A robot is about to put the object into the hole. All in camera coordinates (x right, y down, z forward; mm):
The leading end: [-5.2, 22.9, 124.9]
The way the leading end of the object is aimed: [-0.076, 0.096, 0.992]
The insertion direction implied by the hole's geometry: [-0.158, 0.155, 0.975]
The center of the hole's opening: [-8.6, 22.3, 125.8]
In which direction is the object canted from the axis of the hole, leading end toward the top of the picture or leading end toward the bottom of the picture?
up

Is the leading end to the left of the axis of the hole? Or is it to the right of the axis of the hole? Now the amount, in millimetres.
right, 3.2 mm

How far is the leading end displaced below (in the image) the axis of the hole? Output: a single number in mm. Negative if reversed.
0.8
